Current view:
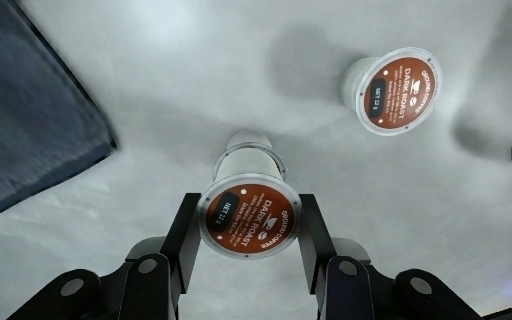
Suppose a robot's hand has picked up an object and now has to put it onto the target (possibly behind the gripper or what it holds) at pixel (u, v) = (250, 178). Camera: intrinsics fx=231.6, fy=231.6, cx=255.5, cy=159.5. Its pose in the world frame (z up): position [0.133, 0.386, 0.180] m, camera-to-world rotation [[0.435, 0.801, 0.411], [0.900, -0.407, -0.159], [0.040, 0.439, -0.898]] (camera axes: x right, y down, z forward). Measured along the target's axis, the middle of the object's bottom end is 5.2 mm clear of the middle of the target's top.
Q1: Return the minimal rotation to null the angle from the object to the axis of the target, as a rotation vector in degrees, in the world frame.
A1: [1, 0, 0]

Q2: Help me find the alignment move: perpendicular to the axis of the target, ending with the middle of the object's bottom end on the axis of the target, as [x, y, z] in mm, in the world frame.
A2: [6.1, -1.3, 0.0]

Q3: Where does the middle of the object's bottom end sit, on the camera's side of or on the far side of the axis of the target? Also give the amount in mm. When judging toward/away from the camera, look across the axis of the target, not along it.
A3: 6.0 mm to the camera's side

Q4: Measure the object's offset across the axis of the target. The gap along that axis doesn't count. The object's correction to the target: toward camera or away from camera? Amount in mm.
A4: Away from camera, 6.0 mm.

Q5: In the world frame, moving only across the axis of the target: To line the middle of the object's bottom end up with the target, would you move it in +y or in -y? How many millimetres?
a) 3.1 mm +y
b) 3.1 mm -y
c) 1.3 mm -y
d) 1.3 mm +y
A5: c

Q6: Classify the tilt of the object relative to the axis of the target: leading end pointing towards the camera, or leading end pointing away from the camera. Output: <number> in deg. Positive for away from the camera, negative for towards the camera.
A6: 0.4
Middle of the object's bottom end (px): (248, 174)
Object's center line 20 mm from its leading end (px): (249, 191)
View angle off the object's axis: 29.2°
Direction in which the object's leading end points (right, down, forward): [-0.05, -0.43, 0.90]
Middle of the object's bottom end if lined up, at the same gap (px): (250, 182)
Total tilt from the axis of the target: 0.6°
